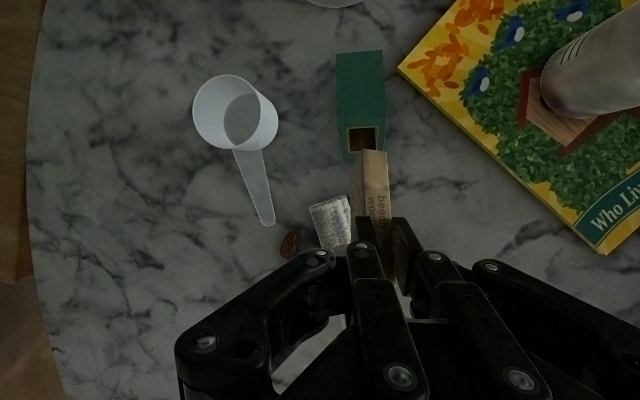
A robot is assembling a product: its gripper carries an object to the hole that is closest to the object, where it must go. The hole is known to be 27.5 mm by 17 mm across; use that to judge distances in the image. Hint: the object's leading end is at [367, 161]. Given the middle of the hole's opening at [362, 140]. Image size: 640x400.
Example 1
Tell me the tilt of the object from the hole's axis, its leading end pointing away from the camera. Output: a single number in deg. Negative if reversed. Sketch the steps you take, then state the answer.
If it were straight, the object would be seen about 63° from end-on
It's seen about 59° from end-on
Its back end leans 63 - 59 = 4° towards the camera, so its leading end points away from the camera
Answer: 4

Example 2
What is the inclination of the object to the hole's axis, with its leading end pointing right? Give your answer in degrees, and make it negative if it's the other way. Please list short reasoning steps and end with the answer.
Leading end at [367, 161]
30 mm back along its center line: [369, 208]
If it were straight, that would be at [369, 209]
The difference has a component of 0.2 px right
At about 1.84 px/mm, that's 0.2 / 1.84 = 0.1 mm
Its back end leans asin(0.1 / 30) = 0° that way
Answer: 0

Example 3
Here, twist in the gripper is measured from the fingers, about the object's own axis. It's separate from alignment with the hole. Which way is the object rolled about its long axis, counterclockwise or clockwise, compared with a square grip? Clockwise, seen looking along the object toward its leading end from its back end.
Clockwise

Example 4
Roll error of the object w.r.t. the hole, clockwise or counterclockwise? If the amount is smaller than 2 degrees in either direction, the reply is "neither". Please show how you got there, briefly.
Across its leading end, its midline runs from [355, 159] to [378, 162]
Matched to the hole, that would run from [354, 161] to [379, 160]
So it's rolled about 19° clockwise
Answer: Clockwise

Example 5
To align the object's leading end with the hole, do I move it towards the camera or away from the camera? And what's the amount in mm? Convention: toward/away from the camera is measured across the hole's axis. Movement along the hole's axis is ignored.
4.1 mm away

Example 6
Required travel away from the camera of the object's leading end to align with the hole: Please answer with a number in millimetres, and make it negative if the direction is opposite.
4.1

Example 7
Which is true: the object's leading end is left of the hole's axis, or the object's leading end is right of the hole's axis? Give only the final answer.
Right

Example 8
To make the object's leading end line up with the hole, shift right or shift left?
Left

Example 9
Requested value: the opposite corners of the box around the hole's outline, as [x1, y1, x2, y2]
[347, 127, 377, 151]

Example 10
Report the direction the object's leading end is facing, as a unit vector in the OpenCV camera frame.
[0.02, -0.91, 0.42]

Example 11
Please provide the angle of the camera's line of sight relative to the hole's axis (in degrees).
60

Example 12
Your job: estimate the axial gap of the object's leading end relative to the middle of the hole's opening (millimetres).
16.3

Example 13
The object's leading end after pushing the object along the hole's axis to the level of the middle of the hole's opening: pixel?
[366, 136]

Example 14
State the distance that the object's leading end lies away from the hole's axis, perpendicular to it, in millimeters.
4.7

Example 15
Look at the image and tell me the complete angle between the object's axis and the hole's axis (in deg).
5
